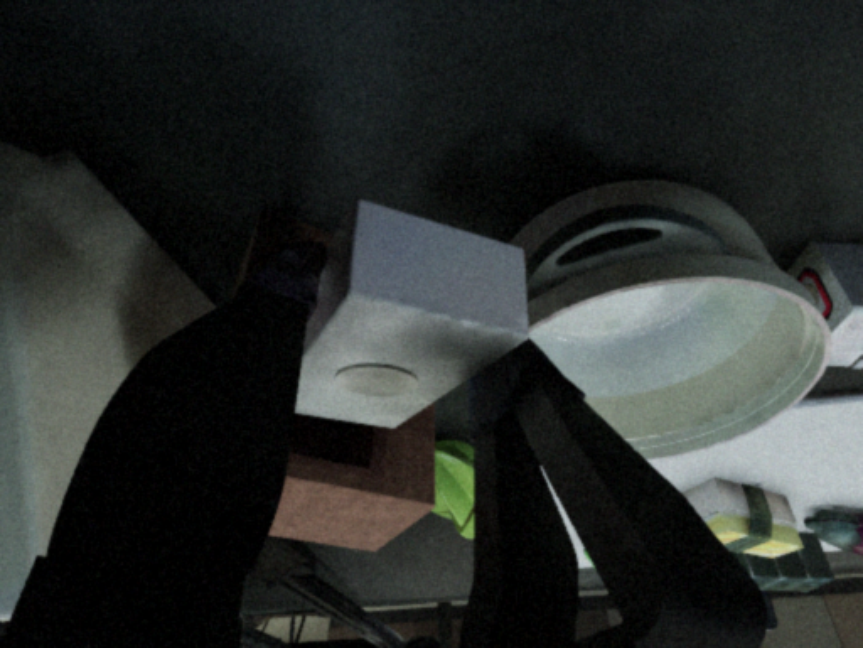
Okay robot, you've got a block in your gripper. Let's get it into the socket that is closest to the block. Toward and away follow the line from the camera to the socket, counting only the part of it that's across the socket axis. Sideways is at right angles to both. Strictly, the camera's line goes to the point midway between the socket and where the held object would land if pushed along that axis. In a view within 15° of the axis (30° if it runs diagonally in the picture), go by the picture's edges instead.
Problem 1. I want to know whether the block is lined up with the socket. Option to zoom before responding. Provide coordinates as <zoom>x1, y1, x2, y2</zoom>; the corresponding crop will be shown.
<zoom>60, 80, 580, 600</zoom>
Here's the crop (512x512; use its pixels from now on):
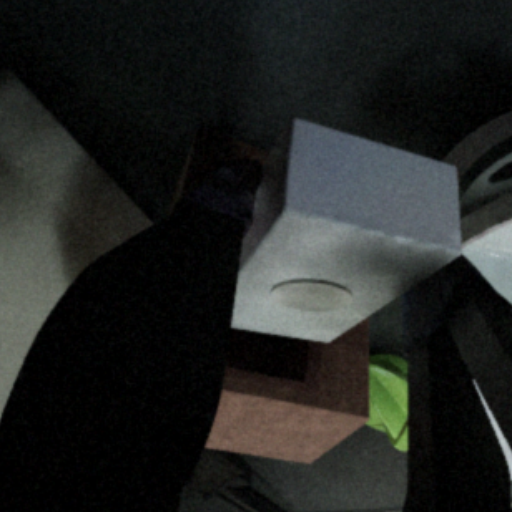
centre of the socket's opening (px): (247, 333)
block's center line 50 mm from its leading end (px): (336, 230)
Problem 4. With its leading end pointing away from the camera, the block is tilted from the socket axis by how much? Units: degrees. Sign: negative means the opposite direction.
12
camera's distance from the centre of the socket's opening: 18.7 cm
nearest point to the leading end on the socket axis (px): (266, 307)
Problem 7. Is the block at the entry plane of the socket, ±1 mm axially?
no
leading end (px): (271, 298)
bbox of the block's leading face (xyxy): [200, 252, 333, 344]
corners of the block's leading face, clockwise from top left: (212, 252), (333, 276), (329, 344), (200, 324)
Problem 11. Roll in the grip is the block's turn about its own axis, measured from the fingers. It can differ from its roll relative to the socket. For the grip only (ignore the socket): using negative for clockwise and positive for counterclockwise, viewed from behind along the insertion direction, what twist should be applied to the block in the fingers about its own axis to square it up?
-7°
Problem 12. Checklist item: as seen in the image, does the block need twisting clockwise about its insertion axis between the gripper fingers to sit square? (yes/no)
Yes
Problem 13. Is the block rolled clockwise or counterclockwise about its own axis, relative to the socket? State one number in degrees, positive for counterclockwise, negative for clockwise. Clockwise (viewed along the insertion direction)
4
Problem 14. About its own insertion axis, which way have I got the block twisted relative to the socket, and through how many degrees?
Counterclockwise, through 4 degrees.
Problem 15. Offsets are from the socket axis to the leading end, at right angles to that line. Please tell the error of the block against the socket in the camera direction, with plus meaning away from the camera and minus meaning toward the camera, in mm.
+4 mm
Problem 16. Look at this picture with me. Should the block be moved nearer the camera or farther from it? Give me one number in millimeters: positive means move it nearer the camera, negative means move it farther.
+4 mm
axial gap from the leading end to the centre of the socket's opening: 17 mm
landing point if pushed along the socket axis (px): (252, 325)
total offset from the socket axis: 4 mm
